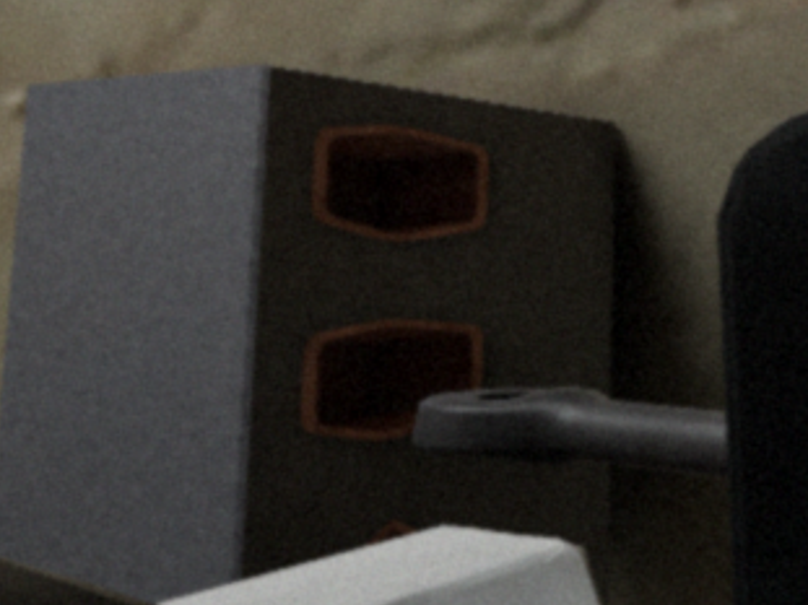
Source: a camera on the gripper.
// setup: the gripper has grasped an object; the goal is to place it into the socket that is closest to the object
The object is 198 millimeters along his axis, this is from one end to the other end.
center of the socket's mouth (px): [399, 377]
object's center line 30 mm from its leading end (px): [657, 428]
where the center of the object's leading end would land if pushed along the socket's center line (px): [362, 424]

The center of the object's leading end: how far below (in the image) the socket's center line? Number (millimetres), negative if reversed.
5.4

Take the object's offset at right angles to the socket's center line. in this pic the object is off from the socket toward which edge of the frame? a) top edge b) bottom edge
b

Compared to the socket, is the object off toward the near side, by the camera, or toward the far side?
Toward the near side, 5.3 mm.

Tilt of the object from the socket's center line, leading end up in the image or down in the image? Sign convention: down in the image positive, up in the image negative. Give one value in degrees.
-8

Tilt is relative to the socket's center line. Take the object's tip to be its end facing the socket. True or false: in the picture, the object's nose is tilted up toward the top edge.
True

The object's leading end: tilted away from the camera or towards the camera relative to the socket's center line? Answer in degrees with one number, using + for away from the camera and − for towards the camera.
13

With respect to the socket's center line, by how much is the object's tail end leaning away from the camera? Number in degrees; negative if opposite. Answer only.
-13
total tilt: 15°
